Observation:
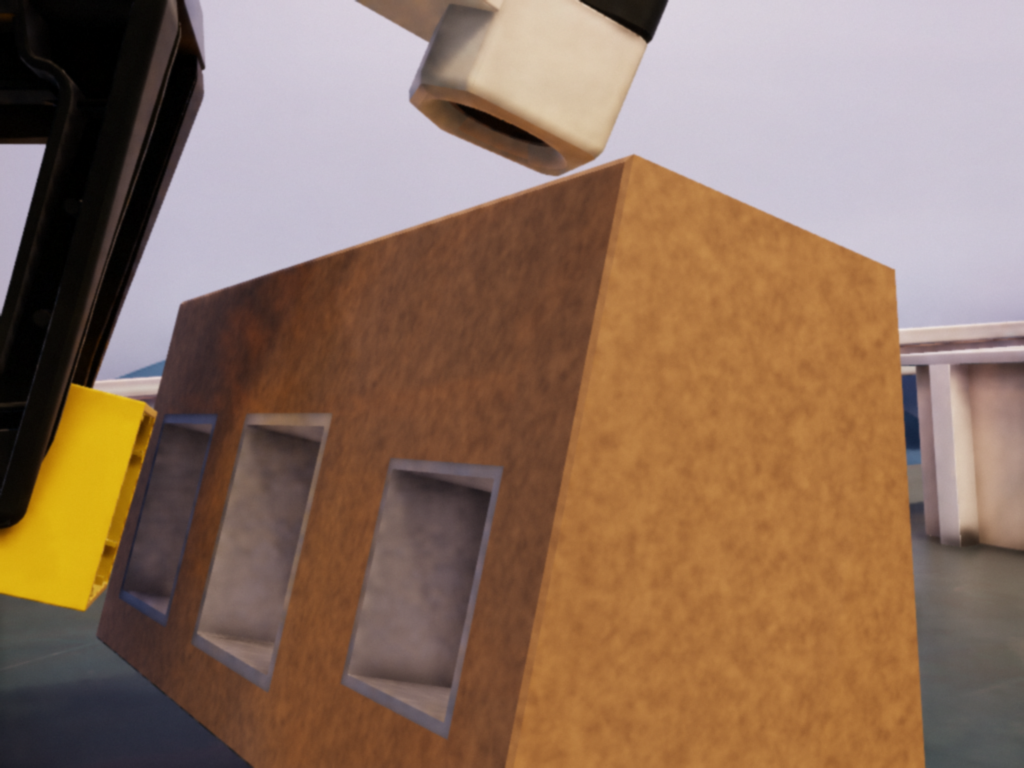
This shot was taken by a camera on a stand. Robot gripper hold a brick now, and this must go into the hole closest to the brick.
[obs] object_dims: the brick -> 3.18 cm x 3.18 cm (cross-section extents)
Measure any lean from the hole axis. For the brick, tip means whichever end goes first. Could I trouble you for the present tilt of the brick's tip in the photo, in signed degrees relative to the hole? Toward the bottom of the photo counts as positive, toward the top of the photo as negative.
+3°
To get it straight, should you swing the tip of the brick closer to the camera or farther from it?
farther
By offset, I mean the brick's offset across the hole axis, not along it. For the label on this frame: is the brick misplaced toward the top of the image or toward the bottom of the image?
Top
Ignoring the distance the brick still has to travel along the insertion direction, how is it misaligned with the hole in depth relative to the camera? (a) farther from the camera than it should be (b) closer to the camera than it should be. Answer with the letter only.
a
